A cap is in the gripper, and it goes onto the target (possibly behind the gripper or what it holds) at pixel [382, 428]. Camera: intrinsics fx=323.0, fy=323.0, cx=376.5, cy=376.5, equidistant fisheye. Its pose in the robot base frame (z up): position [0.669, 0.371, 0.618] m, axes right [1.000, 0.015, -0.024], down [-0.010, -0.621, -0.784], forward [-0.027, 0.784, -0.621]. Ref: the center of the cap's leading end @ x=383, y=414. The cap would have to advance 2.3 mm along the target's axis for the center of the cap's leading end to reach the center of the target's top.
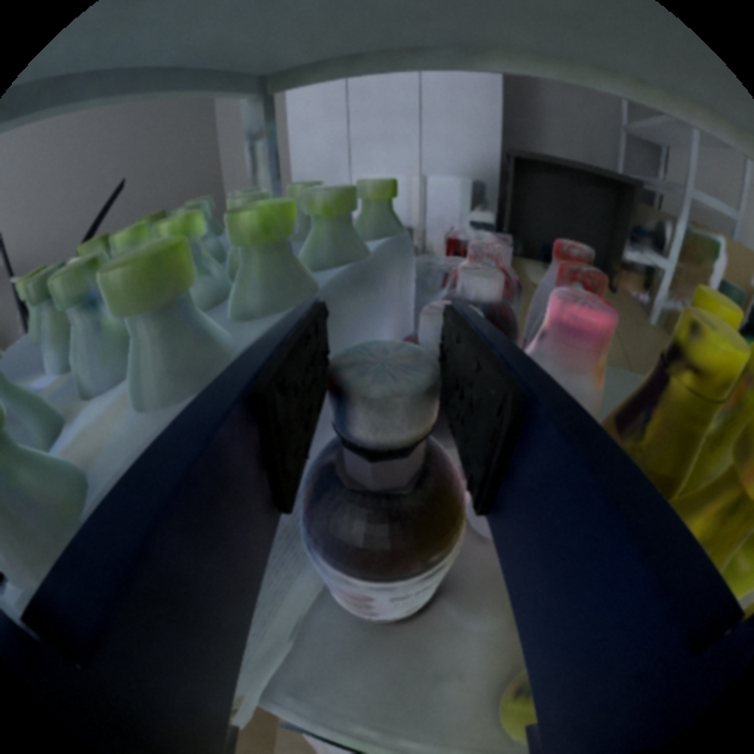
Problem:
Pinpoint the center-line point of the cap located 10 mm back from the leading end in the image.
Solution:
x=383, y=387
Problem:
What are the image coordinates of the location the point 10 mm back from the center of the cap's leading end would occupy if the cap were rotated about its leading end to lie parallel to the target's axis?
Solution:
x=383, y=389
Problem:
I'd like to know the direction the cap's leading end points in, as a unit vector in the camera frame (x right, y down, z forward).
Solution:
[0.01, 0.83, 0.55]
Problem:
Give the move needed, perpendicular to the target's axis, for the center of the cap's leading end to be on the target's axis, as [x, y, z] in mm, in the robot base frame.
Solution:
[-0.5, -3.6, 0.0]
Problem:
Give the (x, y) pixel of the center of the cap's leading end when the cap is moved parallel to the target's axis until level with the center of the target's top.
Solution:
x=383, y=419
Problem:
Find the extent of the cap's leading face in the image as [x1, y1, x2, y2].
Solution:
[331, 384, 436, 452]
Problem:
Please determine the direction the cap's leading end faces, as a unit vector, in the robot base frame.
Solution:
[-0.02, -0.08, -1.00]
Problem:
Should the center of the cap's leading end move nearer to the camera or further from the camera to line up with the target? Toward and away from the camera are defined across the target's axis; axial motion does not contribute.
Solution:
nearer
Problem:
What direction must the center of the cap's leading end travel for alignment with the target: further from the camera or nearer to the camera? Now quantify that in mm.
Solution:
nearer, 3.6 mm
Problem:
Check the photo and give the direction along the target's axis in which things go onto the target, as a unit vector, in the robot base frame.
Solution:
[0.00, 0.00, -1.00]
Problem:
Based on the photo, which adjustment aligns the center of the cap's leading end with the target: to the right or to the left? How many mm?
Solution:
left, 0.5 mm
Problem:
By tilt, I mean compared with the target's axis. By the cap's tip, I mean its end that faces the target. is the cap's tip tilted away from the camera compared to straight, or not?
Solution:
no
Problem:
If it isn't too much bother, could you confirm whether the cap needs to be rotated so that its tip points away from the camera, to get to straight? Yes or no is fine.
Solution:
Yes
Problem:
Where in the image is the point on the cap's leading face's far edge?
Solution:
x=382, y=384
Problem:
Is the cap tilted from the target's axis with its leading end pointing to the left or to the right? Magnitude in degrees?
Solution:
left, 1°
